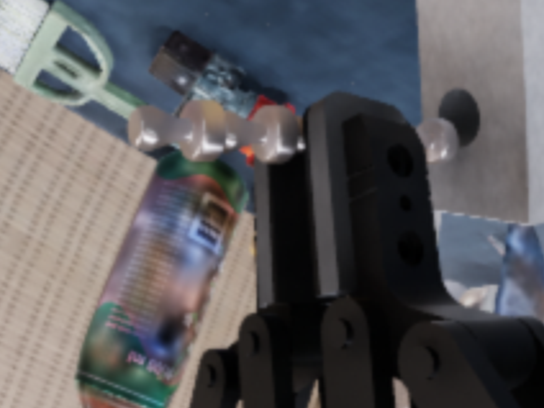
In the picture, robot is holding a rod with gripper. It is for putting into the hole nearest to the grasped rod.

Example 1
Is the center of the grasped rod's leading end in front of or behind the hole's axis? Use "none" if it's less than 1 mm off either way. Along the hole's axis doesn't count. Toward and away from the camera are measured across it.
behind
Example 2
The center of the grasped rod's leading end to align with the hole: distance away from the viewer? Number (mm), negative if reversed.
-4
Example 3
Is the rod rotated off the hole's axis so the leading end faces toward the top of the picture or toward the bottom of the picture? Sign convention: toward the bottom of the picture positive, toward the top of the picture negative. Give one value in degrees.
6
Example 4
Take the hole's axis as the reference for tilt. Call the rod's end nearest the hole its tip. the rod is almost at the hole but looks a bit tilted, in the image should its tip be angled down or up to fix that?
its tip should be angled up.
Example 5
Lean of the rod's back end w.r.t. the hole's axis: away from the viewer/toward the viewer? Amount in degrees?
7° toward
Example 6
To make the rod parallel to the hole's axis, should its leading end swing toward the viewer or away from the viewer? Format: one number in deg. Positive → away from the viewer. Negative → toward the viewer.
-7
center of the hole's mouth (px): (458, 118)
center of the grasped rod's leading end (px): (441, 141)
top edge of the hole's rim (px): (455, 88)
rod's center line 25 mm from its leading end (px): (367, 138)
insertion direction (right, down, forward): [0.79, -0.07, 0.61]
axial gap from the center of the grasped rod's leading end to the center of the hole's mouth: 3 mm
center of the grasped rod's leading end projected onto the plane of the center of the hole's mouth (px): (449, 140)
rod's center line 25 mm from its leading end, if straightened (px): (358, 151)
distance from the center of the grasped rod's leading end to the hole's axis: 7 mm
